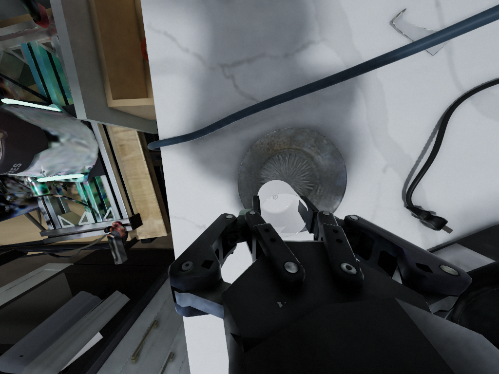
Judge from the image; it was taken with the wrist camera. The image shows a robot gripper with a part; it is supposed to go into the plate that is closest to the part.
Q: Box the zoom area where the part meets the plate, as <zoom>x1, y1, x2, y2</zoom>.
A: <zoom>160, 60, 390, 290</zoom>
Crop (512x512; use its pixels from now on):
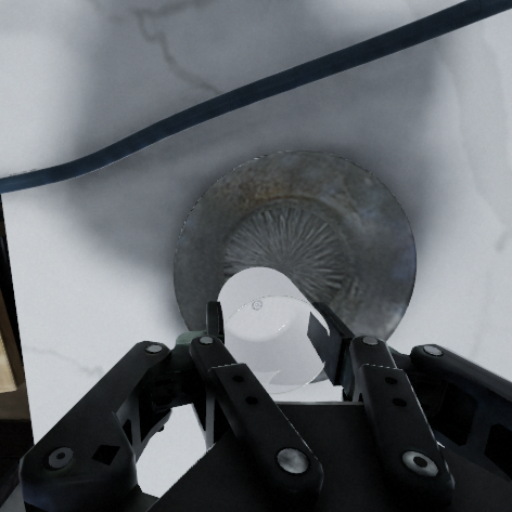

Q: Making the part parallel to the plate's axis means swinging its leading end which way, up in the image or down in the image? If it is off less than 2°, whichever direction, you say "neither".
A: Down

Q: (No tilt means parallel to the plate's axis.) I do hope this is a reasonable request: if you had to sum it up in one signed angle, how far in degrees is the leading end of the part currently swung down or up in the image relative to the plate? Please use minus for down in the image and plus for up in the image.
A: +6°

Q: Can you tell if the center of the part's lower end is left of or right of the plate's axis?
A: Left

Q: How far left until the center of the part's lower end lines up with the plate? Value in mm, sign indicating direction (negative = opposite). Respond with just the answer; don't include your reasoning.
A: -19

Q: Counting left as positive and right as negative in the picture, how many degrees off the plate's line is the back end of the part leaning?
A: -3°

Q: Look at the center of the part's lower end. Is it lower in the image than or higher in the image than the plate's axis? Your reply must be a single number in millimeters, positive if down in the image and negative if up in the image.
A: 15
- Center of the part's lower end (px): (257, 304)
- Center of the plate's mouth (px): (291, 276)
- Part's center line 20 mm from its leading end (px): (262, 319)
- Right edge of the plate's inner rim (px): (413, 277)
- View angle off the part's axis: 24°
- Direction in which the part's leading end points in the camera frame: [0.01, -0.31, 0.95]
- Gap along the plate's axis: 5 mm
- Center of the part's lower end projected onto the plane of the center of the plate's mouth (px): (256, 302)
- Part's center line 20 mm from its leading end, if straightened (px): (261, 315)
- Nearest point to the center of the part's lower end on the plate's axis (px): (293, 278)
